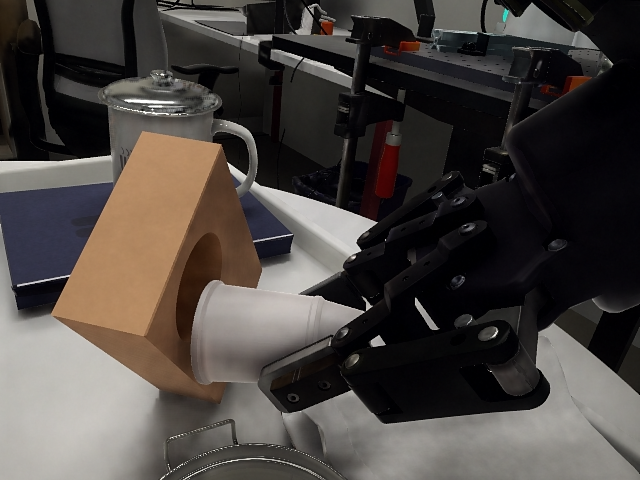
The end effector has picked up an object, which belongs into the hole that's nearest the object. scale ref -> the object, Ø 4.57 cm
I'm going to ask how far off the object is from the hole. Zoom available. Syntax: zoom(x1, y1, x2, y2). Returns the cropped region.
zoom(130, 140, 450, 460)
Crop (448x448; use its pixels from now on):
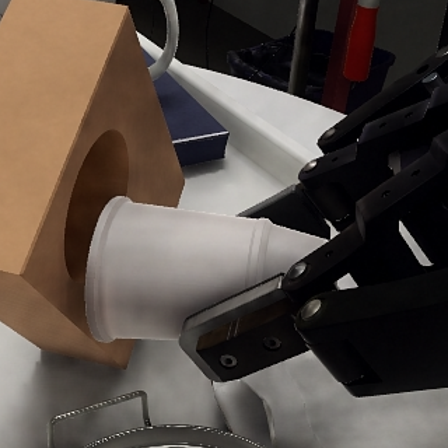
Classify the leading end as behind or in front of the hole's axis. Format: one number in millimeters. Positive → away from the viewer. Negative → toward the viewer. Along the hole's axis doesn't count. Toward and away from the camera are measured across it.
5.0
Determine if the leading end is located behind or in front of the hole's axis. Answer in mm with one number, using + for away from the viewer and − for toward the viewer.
5.0
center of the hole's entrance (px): x=99, y=205
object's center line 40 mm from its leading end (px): x=234, y=278
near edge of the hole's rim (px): x=70, y=196
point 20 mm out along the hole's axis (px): x=159, y=218
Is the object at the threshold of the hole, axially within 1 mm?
no
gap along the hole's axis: 7.0 mm
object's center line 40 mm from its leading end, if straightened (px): x=231, y=294
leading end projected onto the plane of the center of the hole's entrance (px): x=90, y=263
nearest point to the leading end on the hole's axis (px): x=120, y=210
